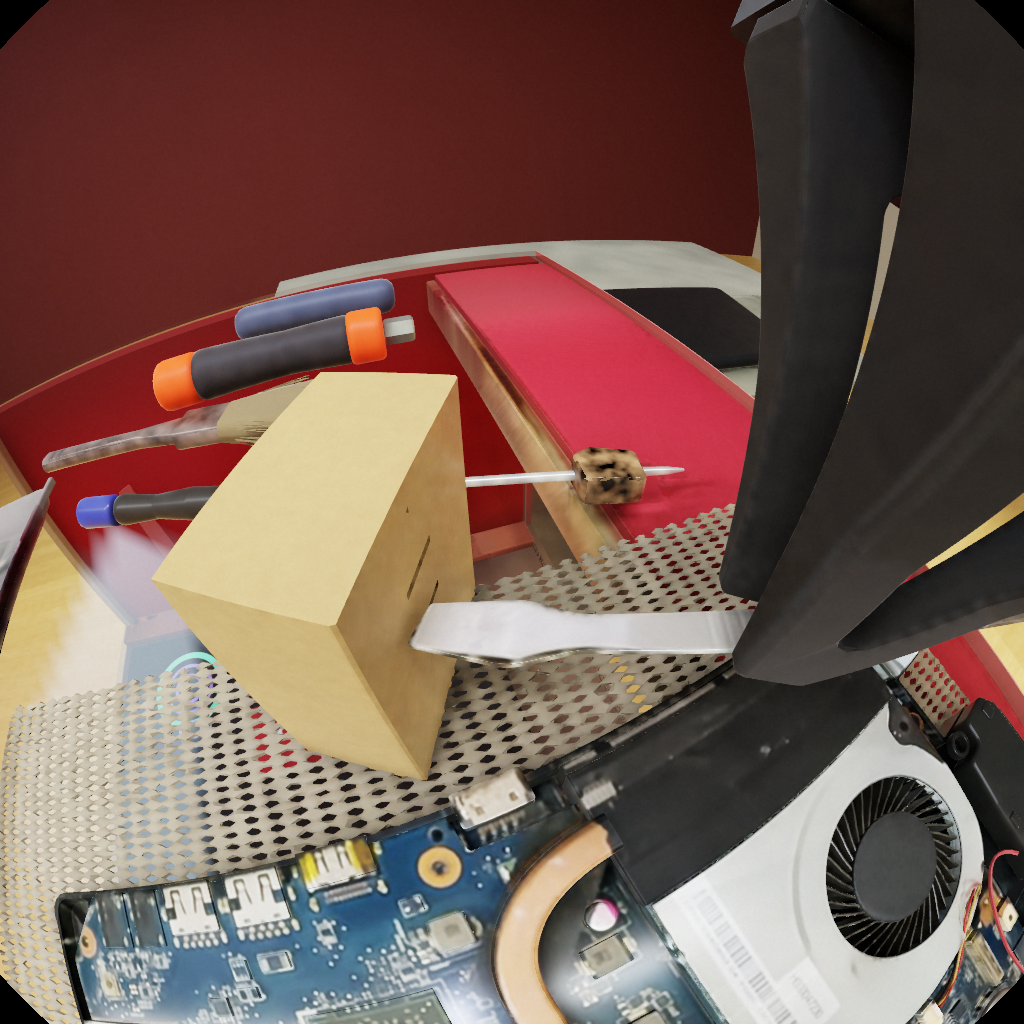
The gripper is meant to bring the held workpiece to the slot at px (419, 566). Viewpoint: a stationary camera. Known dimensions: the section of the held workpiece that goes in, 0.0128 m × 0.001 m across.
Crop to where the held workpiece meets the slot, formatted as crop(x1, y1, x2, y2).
crop(320, 430, 720, 830)
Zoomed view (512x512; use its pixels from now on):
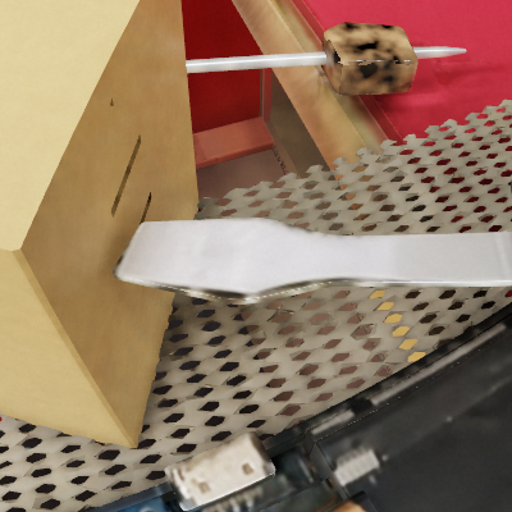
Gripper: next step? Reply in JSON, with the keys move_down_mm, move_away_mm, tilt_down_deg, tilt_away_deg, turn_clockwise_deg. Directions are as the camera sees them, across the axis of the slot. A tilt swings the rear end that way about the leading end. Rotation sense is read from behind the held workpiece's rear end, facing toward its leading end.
{"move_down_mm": -9.7, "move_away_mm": 1.6, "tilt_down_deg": 6, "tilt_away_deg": 5, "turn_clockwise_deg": -12}
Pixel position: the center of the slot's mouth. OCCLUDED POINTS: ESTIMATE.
(126, 174)
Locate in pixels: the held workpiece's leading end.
(122, 249)
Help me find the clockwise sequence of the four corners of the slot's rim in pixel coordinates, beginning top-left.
(140, 133), (141, 141), (113, 218), (110, 211)
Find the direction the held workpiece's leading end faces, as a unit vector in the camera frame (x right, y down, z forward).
[-0.98, 0.01, 0.18]
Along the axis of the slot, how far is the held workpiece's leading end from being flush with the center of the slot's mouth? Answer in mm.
1.3 mm
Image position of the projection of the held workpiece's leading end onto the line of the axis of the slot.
(136, 175)
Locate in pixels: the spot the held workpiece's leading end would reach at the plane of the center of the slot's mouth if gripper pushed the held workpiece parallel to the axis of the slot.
(112, 248)
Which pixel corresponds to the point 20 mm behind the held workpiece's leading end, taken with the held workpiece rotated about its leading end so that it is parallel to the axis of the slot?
(279, 273)
